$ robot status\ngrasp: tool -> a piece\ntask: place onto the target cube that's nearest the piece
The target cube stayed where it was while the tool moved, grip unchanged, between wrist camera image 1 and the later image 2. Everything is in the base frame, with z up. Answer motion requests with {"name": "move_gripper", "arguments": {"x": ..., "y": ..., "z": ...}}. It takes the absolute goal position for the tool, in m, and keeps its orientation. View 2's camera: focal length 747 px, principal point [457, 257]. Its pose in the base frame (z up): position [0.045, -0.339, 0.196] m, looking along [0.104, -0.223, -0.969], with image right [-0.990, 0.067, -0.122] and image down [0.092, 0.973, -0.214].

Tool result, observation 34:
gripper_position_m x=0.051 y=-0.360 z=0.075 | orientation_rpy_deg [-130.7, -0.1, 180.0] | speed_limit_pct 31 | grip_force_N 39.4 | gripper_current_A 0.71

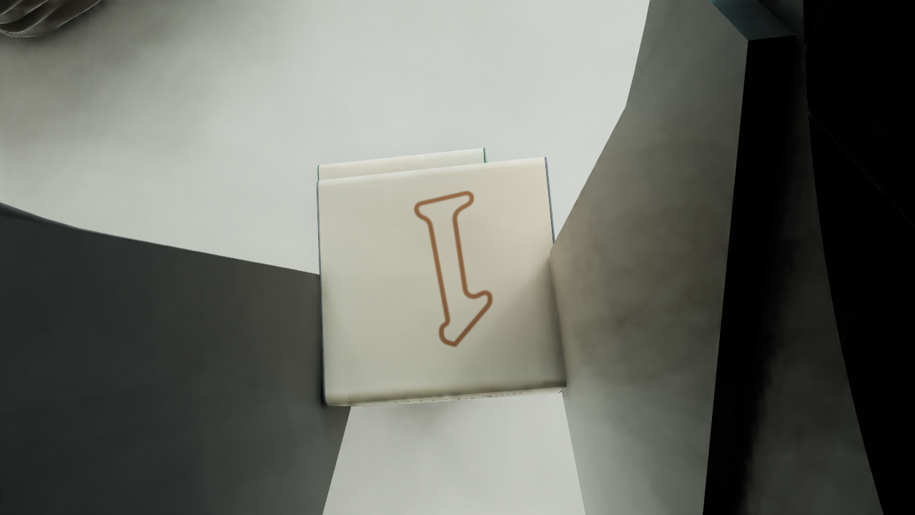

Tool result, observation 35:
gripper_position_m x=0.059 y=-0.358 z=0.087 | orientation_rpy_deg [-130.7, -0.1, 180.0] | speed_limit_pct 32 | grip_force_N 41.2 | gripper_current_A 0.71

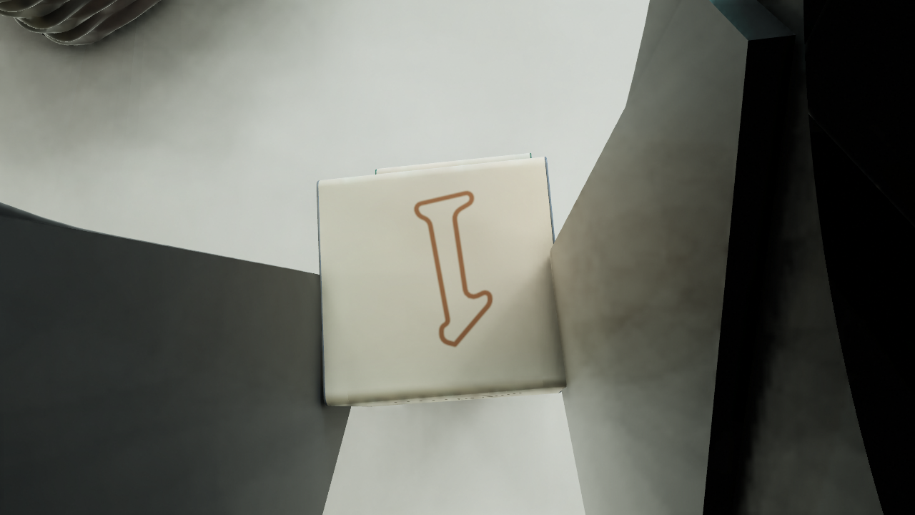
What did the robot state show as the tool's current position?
x=0.059 y=-0.358 z=0.087
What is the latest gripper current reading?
0.71 A
